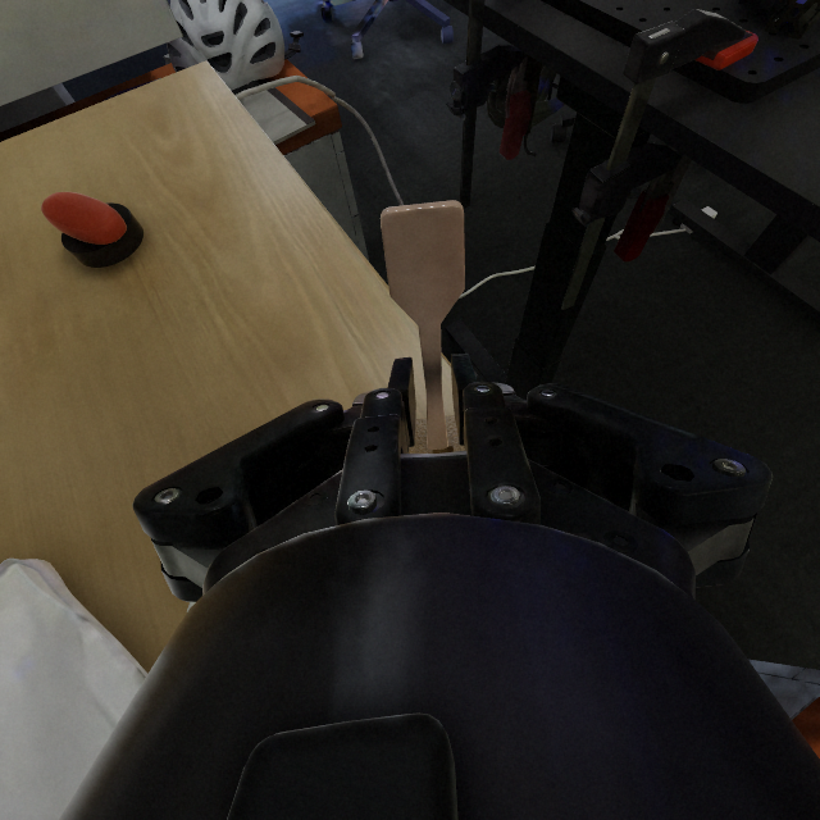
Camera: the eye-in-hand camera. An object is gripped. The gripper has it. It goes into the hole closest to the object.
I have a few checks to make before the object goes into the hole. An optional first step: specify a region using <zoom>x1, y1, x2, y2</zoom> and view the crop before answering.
<zoom>360, 380, 490, 510</zoom>
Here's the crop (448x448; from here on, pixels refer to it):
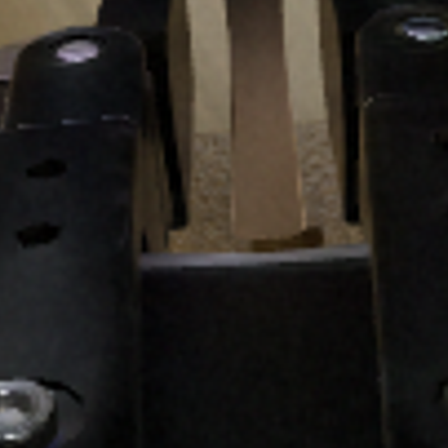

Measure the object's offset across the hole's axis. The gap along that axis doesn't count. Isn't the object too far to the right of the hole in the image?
No

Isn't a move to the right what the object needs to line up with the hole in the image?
Yes

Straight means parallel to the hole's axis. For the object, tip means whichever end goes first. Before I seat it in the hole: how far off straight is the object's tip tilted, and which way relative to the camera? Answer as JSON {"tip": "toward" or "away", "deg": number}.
{"tip": "toward", "deg": 4}

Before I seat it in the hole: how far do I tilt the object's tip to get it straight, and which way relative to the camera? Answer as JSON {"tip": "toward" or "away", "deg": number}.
{"tip": "away", "deg": 4}

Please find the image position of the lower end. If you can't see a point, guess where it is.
(269, 231)

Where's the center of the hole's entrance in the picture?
(286, 240)

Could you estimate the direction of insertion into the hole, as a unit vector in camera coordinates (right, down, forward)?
[0.09, 0.44, 0.90]

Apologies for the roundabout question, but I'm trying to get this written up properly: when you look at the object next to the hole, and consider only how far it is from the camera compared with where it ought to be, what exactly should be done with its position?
Move it farther from the camera

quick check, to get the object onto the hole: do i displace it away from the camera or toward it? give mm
away from the camera, 1.8 mm

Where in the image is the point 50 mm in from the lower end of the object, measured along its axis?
(258, 72)

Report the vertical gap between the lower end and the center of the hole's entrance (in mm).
9.1 mm

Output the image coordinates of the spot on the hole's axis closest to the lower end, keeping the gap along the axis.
(285, 220)

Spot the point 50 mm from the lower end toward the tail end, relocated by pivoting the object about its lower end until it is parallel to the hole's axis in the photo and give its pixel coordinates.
(258, 96)

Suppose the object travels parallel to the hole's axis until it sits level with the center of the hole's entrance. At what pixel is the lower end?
(270, 251)
